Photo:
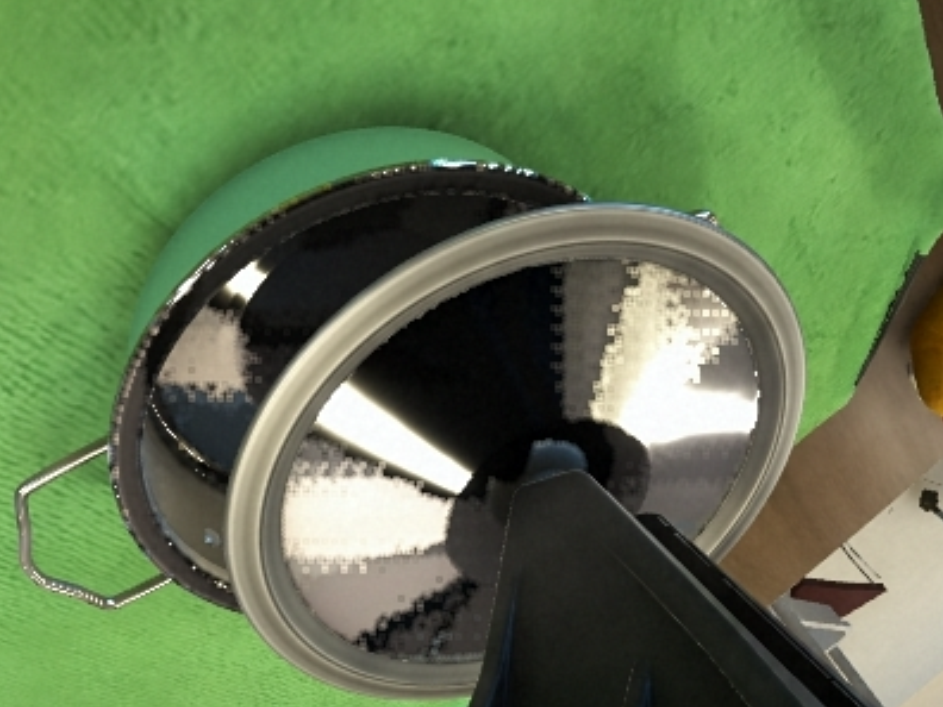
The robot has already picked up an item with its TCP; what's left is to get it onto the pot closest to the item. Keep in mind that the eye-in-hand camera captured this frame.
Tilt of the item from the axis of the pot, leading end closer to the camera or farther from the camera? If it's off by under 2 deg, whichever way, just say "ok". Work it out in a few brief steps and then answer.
Leading end at (539, 491)
10 mm back along its center line: (566, 533)
If it were straight, that would be at (568, 536)
The difference has a component of 3.2 px closer to the camera
At about 3.58 px/mm, that's 3.2 / 3.58 = 0.9 mm
Its rear end leans asin(0.9 / 10) = 5° that way, so its leading end points farther from the camera
Answer: farther
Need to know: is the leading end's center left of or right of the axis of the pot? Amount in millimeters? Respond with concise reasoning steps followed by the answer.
Leading end at (539, 491), pot at (406, 436)
Gap along the axis ≈ 21.8 mm
Pushed straight on, it lands at (484, 403)
Its miss has a component of 83.8 px right
Scale that way ≈ 5.86 px/mm
Offset = 83.8 / 5.86 = 14.3 mm
Answer: right, 14.3 mm
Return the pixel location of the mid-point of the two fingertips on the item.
(589, 500)
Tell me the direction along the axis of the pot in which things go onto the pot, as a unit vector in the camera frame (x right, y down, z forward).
[-0.45, -0.68, 0.57]
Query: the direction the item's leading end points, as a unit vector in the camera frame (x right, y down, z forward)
[-0.43, -0.64, 0.64]
